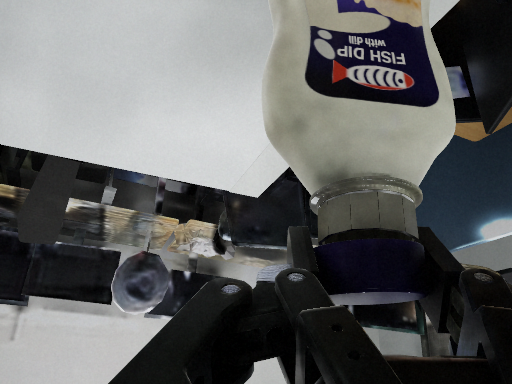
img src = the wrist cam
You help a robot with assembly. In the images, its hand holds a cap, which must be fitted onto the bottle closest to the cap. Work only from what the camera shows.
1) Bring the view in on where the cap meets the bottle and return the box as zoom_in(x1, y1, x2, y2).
zoom_in(270, 174, 480, 384)
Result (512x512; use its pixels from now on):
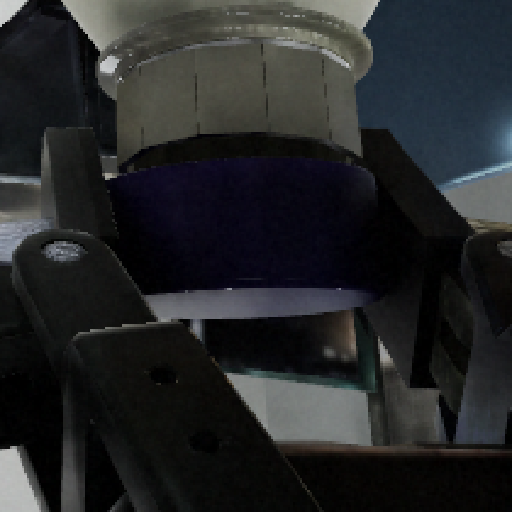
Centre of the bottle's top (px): (238, 173)
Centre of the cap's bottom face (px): (226, 187)
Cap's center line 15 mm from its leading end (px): (234, 291)
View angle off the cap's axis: 78°
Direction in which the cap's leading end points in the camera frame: [0.00, -0.94, 0.34]
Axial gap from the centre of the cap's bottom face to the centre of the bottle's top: 0.0023 m
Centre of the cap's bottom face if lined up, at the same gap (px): (239, 188)
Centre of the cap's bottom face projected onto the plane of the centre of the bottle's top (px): (225, 172)
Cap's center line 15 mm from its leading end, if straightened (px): (232, 290)
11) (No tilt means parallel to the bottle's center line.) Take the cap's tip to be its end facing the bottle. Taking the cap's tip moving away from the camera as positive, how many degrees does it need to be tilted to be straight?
5°
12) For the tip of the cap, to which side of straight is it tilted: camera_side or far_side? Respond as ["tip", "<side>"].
["tip", "camera_side"]
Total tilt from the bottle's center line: 5°
